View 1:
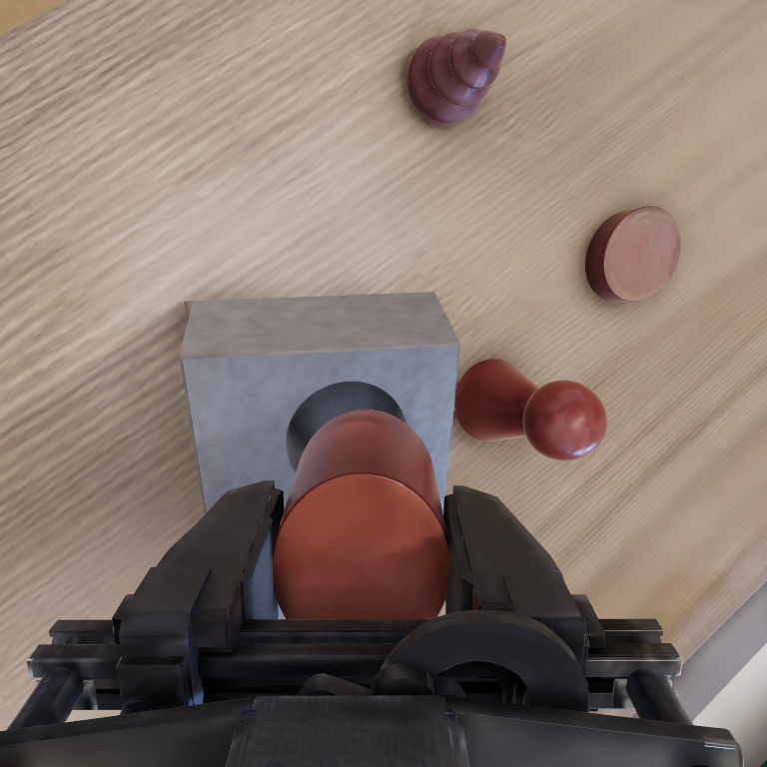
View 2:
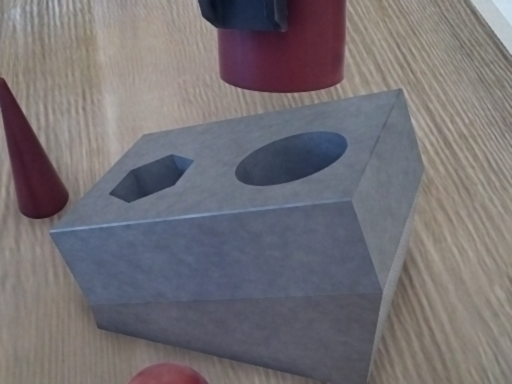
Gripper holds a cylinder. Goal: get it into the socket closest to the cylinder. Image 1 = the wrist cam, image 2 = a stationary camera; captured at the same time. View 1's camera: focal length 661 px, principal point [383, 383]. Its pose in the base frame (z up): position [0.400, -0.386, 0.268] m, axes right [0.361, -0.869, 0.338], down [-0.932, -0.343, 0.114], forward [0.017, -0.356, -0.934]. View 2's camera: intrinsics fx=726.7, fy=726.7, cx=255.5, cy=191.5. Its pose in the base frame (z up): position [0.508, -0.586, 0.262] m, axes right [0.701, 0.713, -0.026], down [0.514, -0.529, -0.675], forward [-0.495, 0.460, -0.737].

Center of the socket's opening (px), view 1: [347, 441]
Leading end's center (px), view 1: [365, 486]
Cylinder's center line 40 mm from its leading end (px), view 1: [364, 570]
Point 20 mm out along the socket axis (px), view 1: [354, 485]
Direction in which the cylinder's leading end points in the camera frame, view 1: [-0.02, -0.26, 0.97]
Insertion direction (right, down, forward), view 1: [-0.14, -0.52, 0.84]
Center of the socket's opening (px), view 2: [290, 157]
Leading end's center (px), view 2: [281, 76]
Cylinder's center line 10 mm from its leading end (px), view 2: [280, 46]
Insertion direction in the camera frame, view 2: [0.34, 0.83, 0.44]
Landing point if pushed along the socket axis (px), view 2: [310, 157]
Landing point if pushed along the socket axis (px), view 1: [353, 418]
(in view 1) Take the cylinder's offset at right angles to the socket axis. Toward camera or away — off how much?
8.1 mm toward the camera.
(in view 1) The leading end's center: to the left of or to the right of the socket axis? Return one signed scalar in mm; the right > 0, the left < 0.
3.0
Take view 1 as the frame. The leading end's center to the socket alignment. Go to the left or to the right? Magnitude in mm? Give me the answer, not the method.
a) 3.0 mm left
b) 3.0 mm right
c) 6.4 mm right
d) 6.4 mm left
a
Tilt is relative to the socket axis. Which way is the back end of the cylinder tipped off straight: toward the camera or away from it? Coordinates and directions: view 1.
The back end is tipped toward the camera.
